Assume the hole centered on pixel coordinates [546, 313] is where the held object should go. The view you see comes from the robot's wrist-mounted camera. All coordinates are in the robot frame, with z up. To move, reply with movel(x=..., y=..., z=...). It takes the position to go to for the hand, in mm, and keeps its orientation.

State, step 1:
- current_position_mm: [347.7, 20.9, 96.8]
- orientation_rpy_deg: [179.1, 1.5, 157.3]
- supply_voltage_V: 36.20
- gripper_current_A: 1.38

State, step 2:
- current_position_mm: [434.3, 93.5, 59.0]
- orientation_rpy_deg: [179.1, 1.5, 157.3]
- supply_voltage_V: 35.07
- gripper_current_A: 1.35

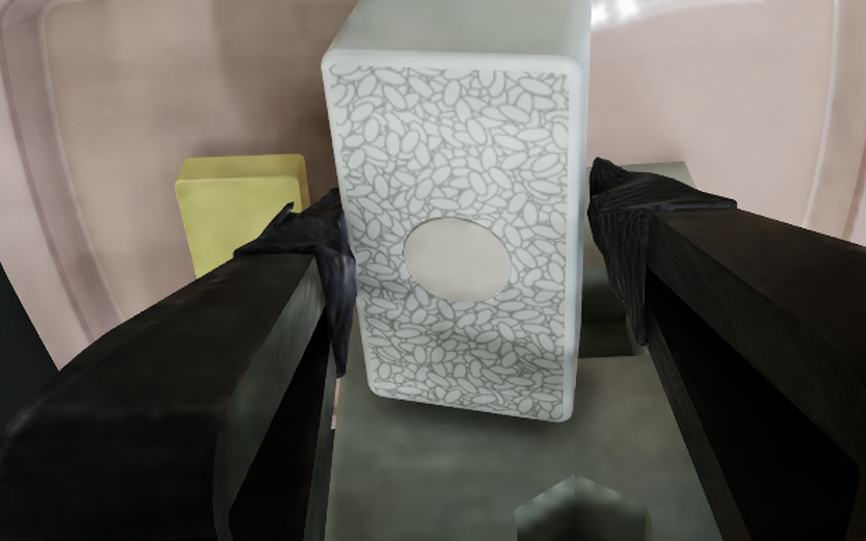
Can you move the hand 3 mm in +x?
movel(x=437.3, y=93.5, z=59.0)
